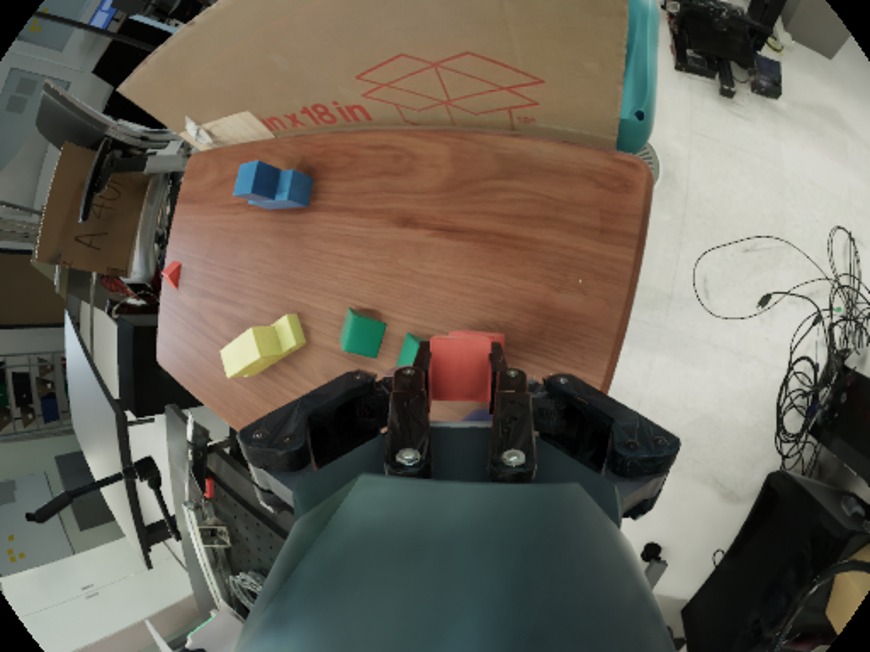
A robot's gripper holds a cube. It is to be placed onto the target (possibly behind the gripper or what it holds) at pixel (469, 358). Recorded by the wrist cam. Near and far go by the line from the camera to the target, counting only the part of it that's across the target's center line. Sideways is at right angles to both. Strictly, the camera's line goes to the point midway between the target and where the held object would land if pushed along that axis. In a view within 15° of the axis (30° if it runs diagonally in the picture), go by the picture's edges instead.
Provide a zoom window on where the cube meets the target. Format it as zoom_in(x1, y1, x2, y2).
zoom_in(380, 260, 550, 430)
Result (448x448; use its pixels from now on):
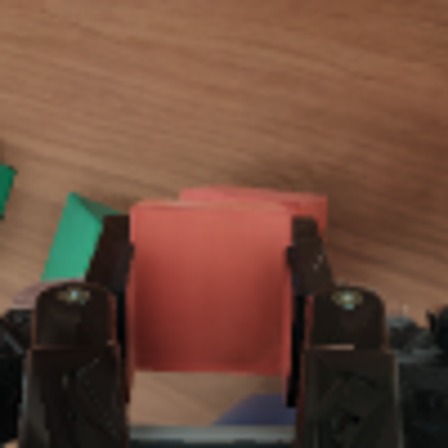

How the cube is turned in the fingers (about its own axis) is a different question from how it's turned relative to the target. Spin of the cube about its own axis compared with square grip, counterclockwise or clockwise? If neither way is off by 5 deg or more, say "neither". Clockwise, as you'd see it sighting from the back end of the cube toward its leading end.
neither

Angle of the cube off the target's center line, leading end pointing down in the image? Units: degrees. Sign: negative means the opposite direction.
-7

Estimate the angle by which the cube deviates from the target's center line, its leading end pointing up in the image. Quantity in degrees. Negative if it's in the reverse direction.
7

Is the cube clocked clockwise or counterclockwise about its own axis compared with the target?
Counterclockwise

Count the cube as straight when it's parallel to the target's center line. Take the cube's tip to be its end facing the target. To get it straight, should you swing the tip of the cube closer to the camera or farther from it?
closer

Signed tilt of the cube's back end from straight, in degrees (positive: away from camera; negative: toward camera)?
-18°
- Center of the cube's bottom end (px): (209, 272)
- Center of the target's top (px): (233, 259)
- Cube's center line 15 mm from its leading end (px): (210, 282)
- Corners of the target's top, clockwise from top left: (179, 188), (302, 202), (288, 331), (169, 312)
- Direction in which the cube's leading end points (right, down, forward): [0.06, -0.03, 1.00]

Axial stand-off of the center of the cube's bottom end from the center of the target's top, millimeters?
Hard to tell at this size: about 7 to 29 mm. A closer look would settle it.
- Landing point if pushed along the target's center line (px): (241, 259)
